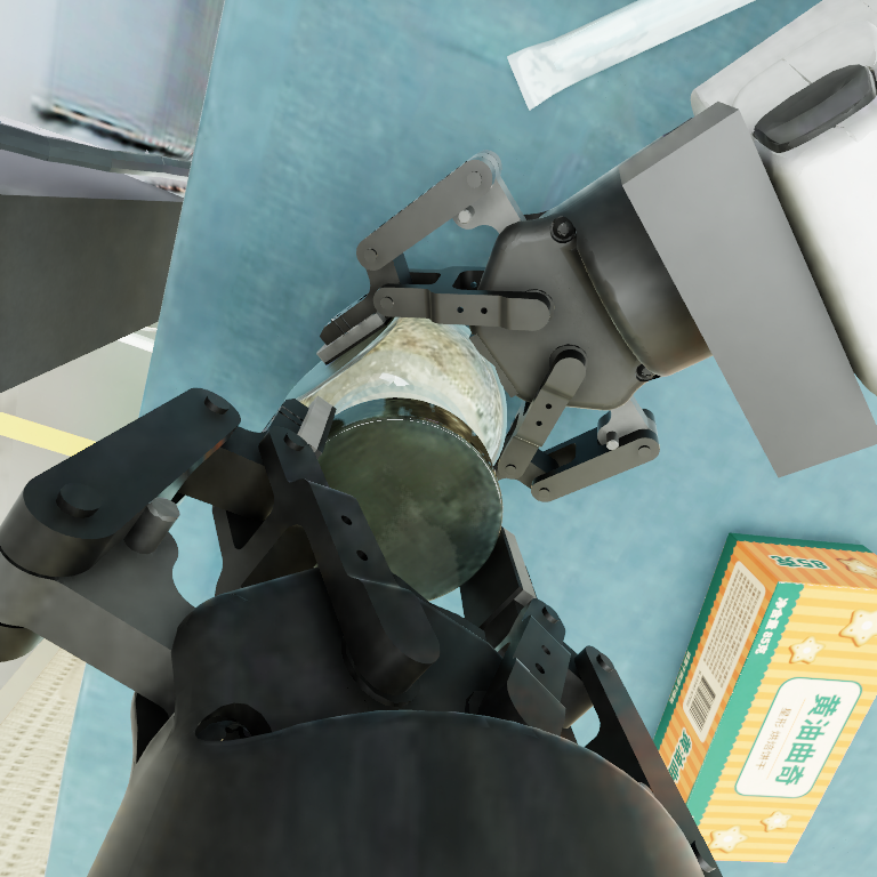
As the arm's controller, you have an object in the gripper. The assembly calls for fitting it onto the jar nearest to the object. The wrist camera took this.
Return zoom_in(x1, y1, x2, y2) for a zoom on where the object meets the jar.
zoom_in(250, 290, 610, 650)
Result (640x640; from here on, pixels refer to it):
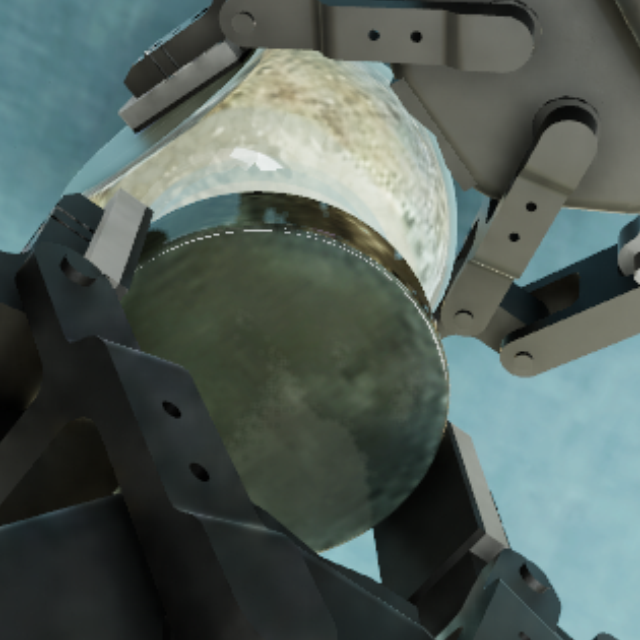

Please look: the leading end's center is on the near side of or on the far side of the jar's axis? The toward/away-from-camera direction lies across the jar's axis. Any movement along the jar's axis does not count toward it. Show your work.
Leading end at [259, 359], jar at [259, 321]
Gap along the axis ≈ 22.8 mm
Pushed straight on, it lands at [261, 309]
Its miss has a component of 12.7 px to the near side
Scale that way ≈ 4.46 px/mm
Offset = 12.7 / 4.46 = 2.8 mm
Answer: near side
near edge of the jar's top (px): [262, 179]
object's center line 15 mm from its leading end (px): [259, 399]
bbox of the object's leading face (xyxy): [79, 191, 435, 508]
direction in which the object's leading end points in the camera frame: [-0.06, -0.37, 0.93]
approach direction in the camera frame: [-0.06, -0.37, 0.93]
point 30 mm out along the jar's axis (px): [257, 392]
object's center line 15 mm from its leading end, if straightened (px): [259, 399]
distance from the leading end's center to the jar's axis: 2.9 mm
